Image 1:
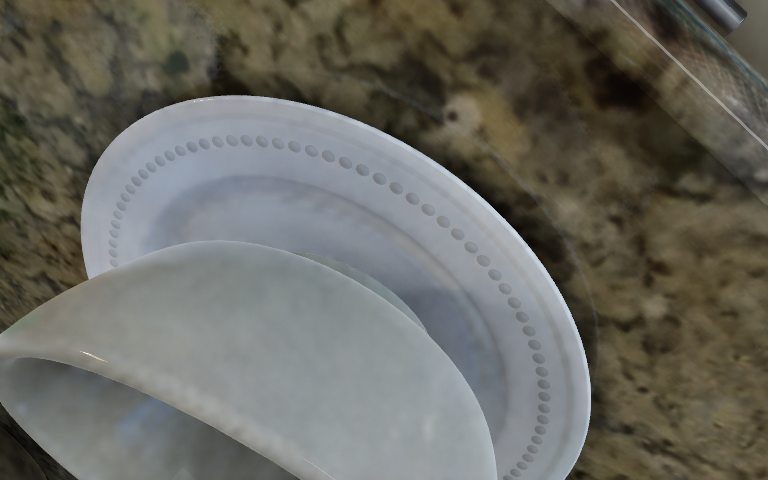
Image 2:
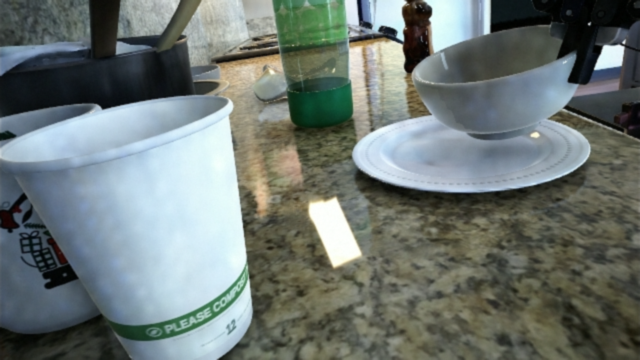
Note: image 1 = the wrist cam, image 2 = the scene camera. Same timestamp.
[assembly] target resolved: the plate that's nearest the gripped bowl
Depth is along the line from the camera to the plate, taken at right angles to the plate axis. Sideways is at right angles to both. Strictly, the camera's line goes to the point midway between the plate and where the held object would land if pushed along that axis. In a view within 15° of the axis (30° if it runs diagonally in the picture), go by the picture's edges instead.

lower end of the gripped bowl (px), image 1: (340, 326)
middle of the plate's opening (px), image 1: (317, 355)
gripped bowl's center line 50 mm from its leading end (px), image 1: (249, 477)
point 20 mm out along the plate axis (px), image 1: (289, 398)
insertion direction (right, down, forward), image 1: [0.37, -0.54, 0.75]
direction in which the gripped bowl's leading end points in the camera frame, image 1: [0.41, -0.66, 0.63]
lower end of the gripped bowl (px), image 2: (501, 124)
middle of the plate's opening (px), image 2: (466, 143)
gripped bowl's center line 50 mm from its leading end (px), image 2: (495, 68)
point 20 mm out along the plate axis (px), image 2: (465, 121)
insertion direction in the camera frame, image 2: [0.14, 0.91, 0.39]
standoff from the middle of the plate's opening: 11 mm
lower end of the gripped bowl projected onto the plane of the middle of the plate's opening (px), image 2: (501, 136)
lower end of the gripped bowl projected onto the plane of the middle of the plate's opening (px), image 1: (355, 303)
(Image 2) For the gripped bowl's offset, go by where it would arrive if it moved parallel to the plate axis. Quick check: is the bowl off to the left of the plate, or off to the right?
It's off to the right.
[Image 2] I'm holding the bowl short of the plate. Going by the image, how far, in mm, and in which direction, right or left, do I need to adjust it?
28 mm, left
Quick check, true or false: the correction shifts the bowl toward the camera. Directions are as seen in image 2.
True
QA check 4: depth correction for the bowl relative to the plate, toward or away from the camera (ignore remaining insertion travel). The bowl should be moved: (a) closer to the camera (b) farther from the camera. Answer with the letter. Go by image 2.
a
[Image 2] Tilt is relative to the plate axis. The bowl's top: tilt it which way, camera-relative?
Away from the camera.
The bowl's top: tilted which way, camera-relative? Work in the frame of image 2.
Toward the camera.
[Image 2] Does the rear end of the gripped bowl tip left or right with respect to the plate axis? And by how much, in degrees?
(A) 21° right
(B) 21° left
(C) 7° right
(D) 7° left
D
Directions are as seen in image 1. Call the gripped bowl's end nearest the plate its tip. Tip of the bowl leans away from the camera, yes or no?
No
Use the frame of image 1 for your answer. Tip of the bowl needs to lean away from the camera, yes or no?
Yes
